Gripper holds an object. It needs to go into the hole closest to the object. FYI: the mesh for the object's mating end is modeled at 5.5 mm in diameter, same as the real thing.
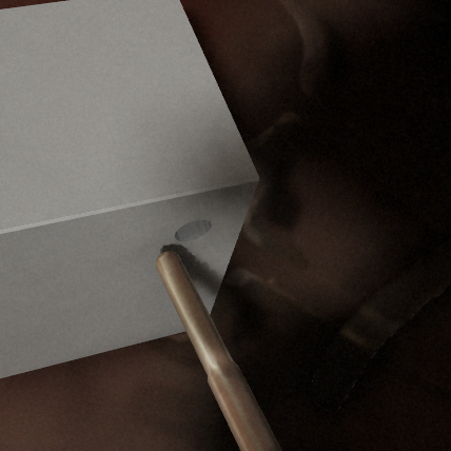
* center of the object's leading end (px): (165,258)
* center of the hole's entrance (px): (193,230)
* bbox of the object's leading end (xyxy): [153, 249, 177, 266]
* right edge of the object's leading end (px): (177,252)
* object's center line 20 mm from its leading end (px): (210,349)
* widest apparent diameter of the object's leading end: 27 px
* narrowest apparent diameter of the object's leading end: 15 px
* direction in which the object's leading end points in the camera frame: [-0.38, -0.65, 0.66]
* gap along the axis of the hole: 4.3 mm
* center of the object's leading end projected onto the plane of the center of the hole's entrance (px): (158,238)
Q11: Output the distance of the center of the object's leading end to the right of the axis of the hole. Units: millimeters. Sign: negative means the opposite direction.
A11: -6.5
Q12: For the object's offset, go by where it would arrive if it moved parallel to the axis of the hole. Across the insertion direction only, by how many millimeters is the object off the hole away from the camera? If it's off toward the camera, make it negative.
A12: -2.1 mm
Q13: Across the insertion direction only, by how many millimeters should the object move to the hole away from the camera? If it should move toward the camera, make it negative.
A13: +2.1 mm
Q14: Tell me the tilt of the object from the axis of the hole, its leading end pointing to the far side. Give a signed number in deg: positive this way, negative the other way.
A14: 8
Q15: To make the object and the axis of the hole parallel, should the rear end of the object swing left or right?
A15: left
